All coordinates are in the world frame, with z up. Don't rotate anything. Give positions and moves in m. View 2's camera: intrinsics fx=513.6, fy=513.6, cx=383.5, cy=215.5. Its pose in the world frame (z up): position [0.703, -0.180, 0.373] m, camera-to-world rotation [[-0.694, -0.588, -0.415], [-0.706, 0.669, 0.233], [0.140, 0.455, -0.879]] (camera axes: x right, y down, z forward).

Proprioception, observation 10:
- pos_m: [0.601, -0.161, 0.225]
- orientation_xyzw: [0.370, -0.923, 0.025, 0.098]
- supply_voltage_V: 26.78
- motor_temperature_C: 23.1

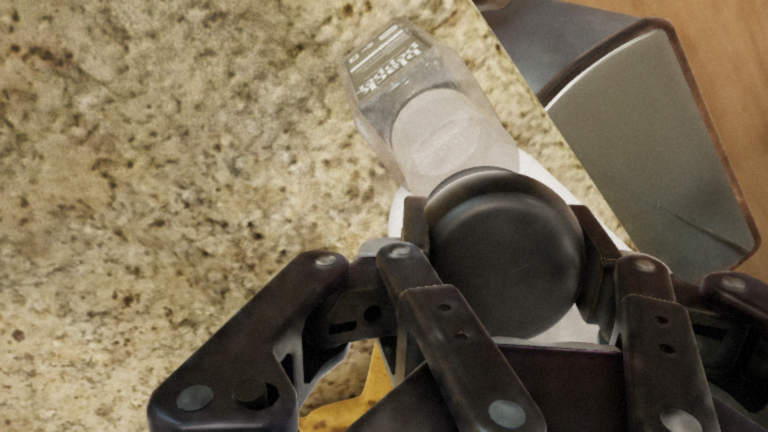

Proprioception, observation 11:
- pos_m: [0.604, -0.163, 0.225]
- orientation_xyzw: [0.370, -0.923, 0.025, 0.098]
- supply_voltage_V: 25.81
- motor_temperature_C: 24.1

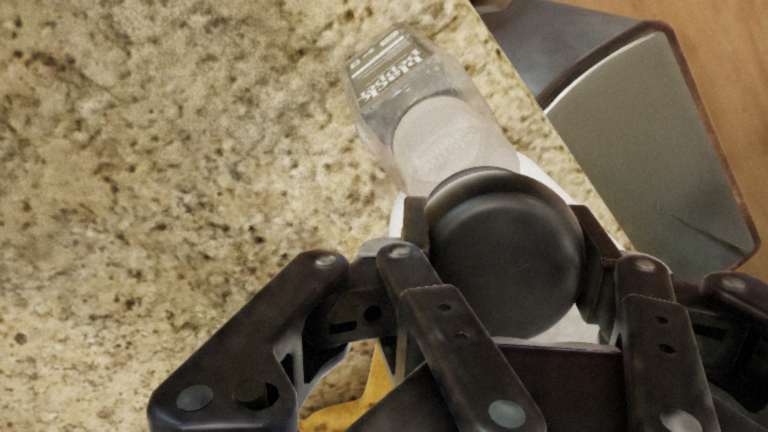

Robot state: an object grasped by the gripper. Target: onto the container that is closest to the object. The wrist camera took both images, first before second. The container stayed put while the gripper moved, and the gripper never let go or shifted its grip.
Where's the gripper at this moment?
[0.604, -0.163, 0.225]
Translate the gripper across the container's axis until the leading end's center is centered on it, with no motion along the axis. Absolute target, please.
[0.617, -0.170, 0.225]
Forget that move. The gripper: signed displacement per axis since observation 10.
[0.003, -0.002, 0.000]
